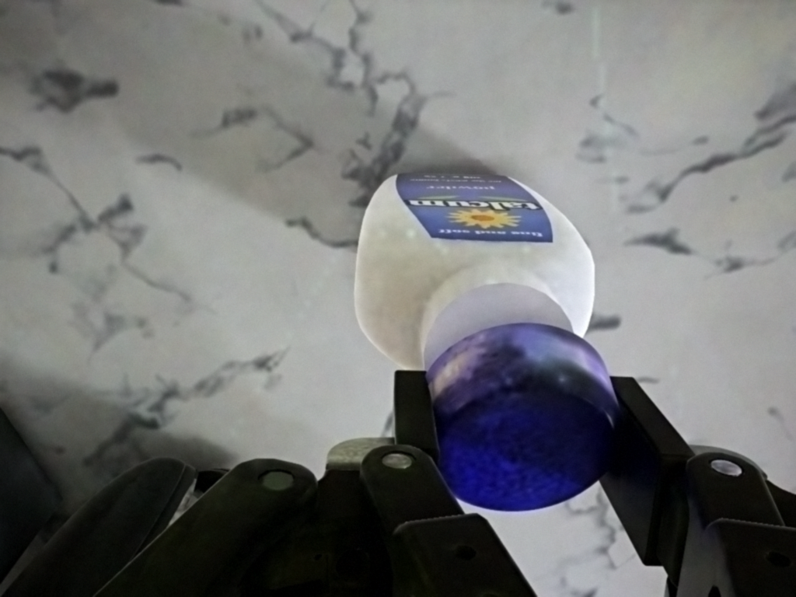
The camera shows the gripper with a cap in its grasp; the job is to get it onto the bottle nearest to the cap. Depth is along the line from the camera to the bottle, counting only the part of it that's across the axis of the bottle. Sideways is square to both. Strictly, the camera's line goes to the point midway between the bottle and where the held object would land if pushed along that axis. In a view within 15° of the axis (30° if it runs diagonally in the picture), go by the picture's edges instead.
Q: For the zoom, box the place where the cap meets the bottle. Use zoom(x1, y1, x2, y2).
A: zoom(280, 237, 640, 597)
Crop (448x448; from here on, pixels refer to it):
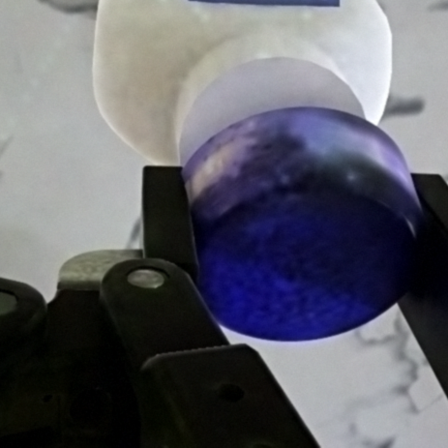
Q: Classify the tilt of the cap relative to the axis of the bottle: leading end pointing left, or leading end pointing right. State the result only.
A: Right
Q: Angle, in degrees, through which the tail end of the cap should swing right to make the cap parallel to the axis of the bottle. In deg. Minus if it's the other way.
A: 7
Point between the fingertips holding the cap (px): (285, 216)
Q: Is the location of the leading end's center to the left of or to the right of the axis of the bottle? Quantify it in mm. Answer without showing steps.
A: 0.5 mm left
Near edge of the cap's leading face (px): (251, 112)
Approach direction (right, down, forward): [-0.03, -0.31, 0.95]
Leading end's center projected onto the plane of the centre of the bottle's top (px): (272, 150)
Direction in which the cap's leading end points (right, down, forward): [-0.02, -0.60, 0.80]
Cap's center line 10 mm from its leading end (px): (298, 240)
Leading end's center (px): (290, 197)
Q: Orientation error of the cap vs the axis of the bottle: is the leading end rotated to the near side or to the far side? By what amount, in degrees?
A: 17° to the near side
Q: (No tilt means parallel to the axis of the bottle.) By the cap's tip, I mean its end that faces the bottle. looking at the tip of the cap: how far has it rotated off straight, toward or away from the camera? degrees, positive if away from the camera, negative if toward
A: -17°
